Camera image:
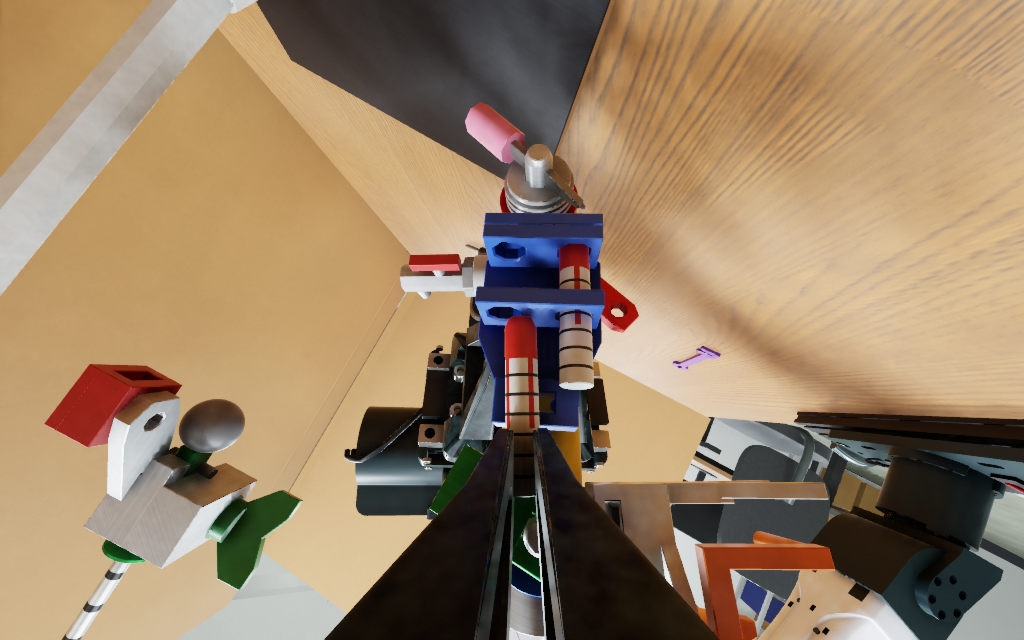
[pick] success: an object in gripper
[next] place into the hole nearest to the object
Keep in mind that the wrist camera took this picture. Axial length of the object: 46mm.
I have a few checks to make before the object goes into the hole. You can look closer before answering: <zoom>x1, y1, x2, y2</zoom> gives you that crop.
<zoom>430, 290, 620, 480</zoom>
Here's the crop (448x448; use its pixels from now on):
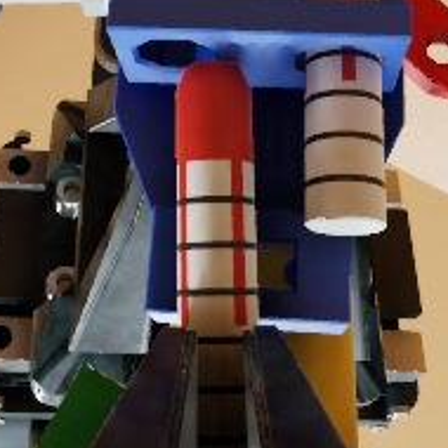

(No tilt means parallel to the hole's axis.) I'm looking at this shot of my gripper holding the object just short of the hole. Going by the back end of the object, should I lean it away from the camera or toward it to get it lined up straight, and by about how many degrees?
Toward the camera, 6°

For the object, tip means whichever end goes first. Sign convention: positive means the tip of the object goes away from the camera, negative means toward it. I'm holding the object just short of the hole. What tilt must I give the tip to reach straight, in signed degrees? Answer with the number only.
6

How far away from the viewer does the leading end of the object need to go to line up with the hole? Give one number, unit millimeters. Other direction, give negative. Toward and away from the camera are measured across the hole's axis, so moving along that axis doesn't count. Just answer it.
2.0

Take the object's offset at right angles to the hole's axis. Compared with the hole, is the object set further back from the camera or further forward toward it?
Further forward

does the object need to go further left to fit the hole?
yes
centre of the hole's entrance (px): (176, 56)
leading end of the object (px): (212, 67)
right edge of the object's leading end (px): (245, 66)
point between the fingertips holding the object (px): (221, 366)
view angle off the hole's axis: 68 degrees
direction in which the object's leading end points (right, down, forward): [-0.01, -0.97, 0.26]
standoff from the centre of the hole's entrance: 1.9 mm
